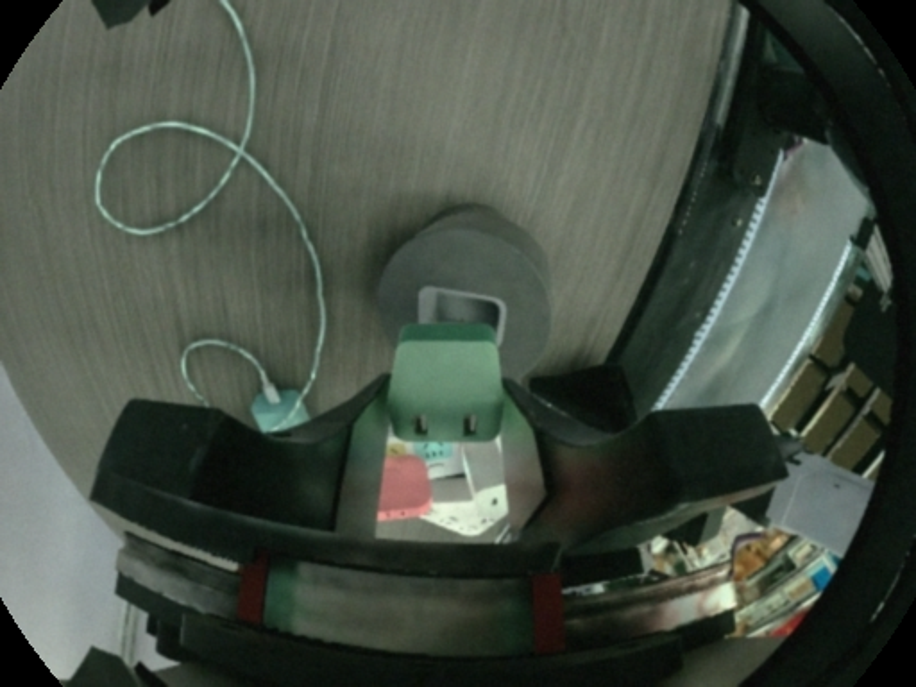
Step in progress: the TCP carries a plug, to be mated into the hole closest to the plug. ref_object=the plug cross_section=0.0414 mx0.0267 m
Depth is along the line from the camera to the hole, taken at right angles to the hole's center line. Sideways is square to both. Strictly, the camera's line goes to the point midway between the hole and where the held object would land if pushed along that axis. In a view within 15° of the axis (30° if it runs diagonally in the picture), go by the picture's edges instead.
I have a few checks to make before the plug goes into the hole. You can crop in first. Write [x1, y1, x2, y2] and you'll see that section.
[310, 230, 550, 470]
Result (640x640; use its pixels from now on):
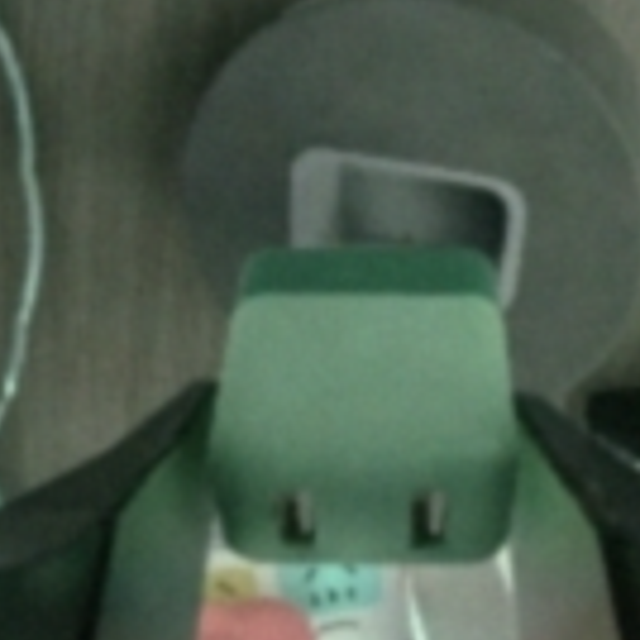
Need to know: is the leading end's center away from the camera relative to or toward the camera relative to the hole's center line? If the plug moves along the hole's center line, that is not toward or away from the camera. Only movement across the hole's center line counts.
toward
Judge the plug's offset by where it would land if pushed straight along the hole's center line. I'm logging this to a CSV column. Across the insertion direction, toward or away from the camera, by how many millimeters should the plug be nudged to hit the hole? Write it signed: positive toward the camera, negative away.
-8.5
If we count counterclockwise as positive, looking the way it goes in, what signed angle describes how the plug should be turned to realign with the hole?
-3°
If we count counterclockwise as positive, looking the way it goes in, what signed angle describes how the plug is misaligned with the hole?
3°
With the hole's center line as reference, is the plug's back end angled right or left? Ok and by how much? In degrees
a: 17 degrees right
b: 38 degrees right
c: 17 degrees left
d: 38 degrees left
a
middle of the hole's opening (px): (402, 234)
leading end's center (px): (371, 247)
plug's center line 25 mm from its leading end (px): (368, 340)
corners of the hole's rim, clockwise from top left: (306, 155), (512, 191), (495, 310), (303, 272)
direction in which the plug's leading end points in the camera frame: [0.00, -0.64, 0.77]
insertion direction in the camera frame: [0.26, -0.51, 0.82]
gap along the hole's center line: 23.4 mm
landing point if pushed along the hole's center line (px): (404, 193)
